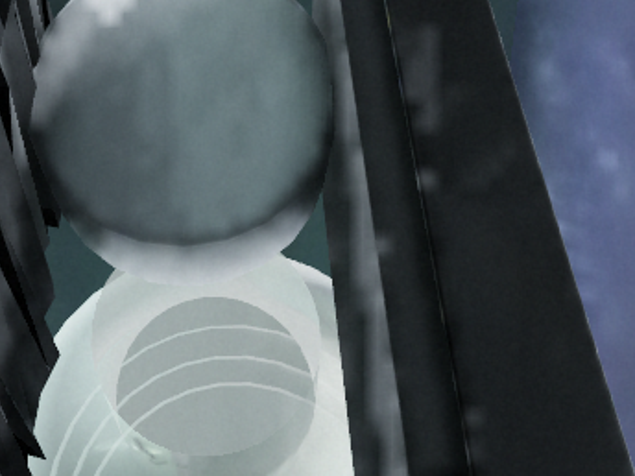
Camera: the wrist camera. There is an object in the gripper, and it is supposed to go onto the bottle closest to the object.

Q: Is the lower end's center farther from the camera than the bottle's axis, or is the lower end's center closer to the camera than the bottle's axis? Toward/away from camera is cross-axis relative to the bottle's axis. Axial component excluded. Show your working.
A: Lower end at (186, 147), bottle at (204, 332)
Gap along the axis ≈ 16.8 mm
Pushed straight on, it lands at (197, 224)
Its miss has a component of 108.1 px farther from the camera
Scale that way ≈ 9.88 px/mm
Offset = 108.1 / 9.88 = 10.9 mm
Answer: farther

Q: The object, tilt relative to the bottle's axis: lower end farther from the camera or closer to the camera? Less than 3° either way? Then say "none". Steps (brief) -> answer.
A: If it were straight, the object would be seen about 28° from end-on
It's seen about 20° from end-on
Its tail end leans 28 - 20 = 8° closer to the camera, so its lower end points farther from the camera
Answer: farther
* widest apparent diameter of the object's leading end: 278 px
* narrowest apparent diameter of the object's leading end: 265 px
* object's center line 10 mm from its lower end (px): (181, 104)
